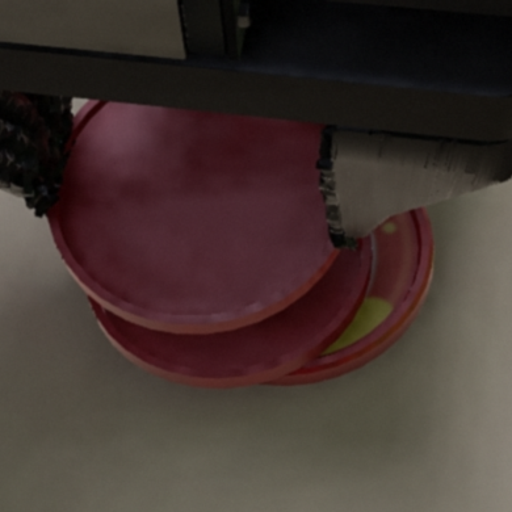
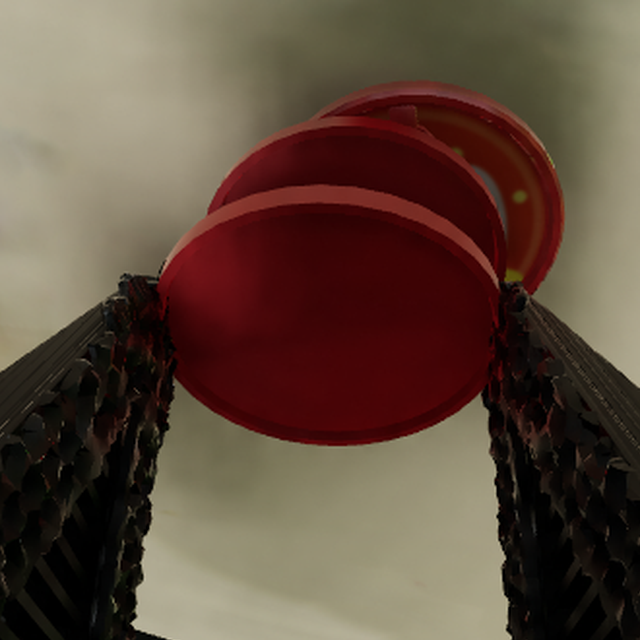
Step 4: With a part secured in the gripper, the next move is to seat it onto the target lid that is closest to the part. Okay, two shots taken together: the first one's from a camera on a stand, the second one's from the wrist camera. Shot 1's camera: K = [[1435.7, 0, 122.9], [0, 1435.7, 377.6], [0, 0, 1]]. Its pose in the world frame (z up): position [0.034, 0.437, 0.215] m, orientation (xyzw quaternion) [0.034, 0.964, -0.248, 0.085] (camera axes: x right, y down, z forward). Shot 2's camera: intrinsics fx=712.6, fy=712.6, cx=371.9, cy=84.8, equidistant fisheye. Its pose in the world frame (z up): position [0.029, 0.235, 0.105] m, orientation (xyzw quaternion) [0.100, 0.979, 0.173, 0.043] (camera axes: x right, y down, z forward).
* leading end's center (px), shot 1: (200, 196)
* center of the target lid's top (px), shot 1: (224, 250)
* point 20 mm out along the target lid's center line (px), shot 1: (209, 181)
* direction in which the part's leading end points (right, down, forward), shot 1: [0.15, 0.37, 0.92]
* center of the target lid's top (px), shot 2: (352, 266)
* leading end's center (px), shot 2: (329, 323)
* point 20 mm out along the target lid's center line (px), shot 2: (341, 347)
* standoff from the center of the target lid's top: 0.0153 m
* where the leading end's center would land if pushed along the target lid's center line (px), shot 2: (338, 264)
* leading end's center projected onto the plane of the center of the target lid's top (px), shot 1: (212, 247)

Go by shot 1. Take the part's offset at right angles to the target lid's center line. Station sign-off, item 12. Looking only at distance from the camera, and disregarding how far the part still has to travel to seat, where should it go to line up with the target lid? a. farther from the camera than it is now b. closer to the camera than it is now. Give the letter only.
b

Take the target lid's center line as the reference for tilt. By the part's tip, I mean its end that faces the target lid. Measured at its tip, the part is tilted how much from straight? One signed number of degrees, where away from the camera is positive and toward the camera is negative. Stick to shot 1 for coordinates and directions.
+7°

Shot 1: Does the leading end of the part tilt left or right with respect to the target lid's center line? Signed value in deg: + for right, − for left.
-1

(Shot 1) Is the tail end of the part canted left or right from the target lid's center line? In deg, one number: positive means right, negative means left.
1

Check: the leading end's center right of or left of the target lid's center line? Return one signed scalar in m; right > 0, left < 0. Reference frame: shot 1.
-0.0020

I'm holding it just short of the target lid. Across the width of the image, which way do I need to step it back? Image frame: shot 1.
To the right.
